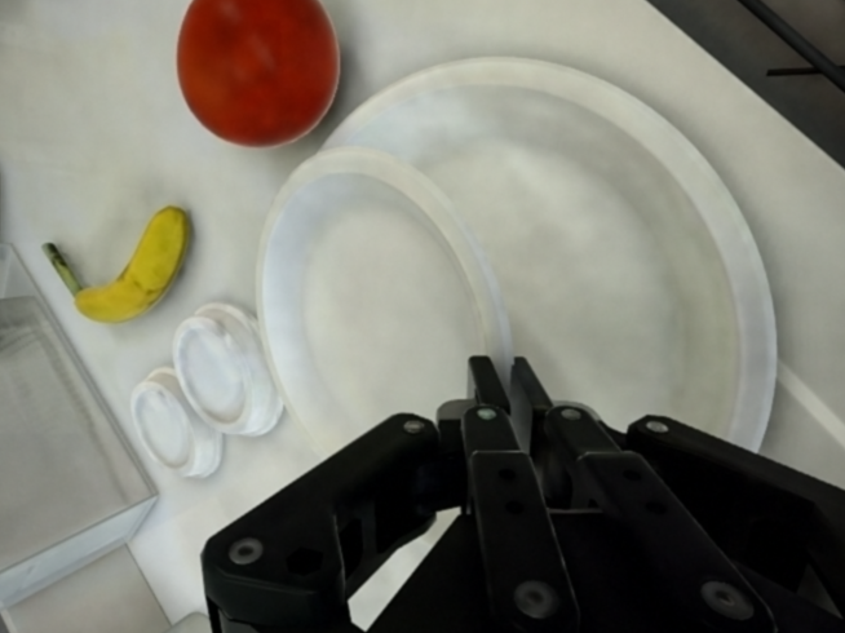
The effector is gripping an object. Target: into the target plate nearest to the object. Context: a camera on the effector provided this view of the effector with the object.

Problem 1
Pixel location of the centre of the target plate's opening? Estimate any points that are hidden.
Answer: [453, 348]

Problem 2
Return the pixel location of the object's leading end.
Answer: [374, 333]

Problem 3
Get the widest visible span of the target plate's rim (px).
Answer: 499 px

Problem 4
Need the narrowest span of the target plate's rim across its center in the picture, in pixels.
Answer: 433 px

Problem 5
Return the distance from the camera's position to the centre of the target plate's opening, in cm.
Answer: 21.9 cm

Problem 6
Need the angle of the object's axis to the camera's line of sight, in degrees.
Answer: 49°

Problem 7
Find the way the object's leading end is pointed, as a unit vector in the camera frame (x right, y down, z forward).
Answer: [0.68, -0.23, 0.70]

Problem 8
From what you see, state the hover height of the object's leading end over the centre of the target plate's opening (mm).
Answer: 18.5 mm

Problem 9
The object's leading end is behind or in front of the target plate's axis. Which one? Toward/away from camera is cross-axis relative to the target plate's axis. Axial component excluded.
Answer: Behind

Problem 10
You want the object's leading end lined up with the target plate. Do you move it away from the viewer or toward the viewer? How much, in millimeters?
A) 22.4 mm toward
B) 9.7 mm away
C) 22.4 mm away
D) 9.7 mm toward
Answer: A

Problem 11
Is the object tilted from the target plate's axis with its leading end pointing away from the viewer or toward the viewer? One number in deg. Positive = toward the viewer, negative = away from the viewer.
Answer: 9

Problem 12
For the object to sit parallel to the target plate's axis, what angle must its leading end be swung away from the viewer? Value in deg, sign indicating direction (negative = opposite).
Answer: 9
